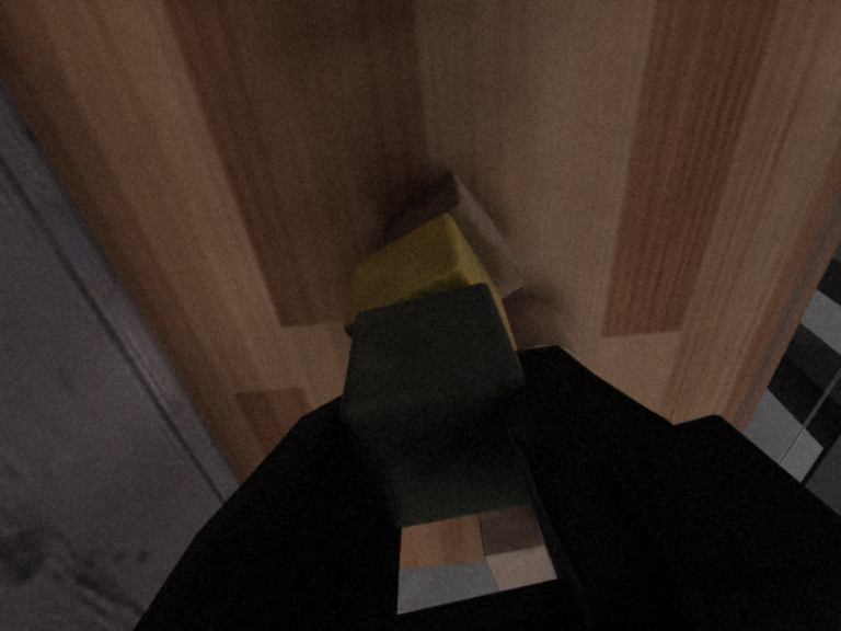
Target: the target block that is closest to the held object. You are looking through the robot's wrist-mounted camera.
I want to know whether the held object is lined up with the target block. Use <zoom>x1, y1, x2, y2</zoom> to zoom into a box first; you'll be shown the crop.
<zoom>210, 170, 590, 550</zoom>
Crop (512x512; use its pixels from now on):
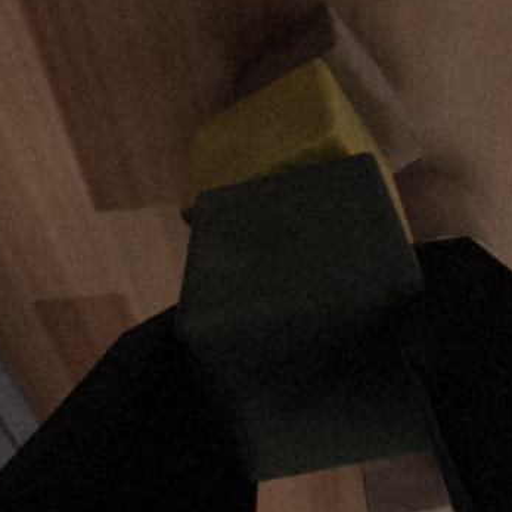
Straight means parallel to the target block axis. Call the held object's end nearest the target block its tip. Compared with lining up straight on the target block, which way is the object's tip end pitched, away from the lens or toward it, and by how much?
Away from the lens, 5°
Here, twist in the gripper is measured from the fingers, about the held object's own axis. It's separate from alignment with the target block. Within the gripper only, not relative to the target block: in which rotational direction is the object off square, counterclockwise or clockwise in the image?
Clockwise
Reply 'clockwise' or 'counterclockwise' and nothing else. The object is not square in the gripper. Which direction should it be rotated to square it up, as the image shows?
counterclockwise
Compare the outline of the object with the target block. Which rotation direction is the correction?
Counterclockwise
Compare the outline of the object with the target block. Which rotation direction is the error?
Clockwise
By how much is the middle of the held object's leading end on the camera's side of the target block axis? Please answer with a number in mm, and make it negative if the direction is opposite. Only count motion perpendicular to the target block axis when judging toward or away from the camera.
-0.1
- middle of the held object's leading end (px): (303, 248)
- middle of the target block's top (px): (302, 237)
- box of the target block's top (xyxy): [175, 127, 420, 324]
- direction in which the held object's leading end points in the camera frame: [-0.04, -0.50, 0.86]
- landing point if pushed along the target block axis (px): (302, 237)
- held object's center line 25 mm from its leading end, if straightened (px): (315, 385)
